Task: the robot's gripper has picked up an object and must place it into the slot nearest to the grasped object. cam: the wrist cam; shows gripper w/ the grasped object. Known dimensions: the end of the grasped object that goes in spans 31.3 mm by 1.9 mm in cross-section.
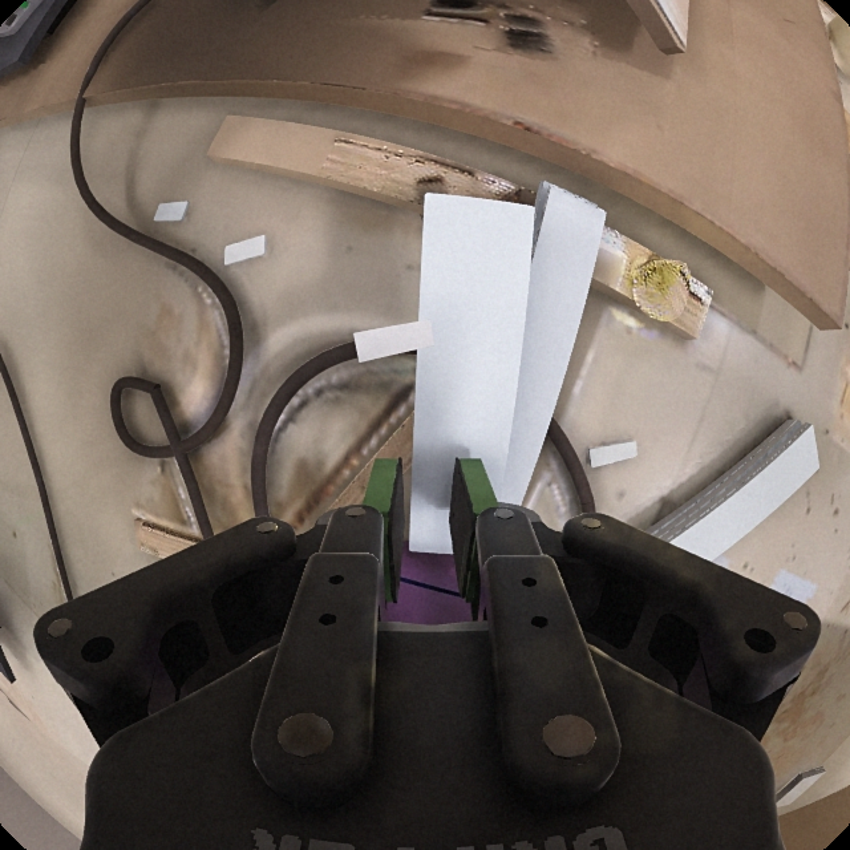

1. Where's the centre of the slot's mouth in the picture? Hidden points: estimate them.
(440, 589)

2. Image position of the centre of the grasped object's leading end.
(449, 553)

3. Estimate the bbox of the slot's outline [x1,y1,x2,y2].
[396, 575, 482, 602]

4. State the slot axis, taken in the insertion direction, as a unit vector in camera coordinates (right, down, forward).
[-0.29, 0.93, 0.22]

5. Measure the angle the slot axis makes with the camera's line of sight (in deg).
55.6°

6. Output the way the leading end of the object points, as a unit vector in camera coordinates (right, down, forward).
[-0.05, 0.95, 0.31]

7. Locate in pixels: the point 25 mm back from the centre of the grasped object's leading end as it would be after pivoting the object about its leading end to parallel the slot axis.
(471, 496)

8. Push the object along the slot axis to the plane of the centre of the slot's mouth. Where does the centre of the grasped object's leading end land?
(443, 569)

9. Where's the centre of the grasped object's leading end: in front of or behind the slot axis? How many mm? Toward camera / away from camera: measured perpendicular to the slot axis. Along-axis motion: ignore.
behind, 14.2 mm

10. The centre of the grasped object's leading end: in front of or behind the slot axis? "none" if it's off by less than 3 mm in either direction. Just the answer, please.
behind

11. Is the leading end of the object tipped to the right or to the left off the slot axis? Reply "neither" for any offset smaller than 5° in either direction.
right

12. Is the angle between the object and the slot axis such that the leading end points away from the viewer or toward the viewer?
away
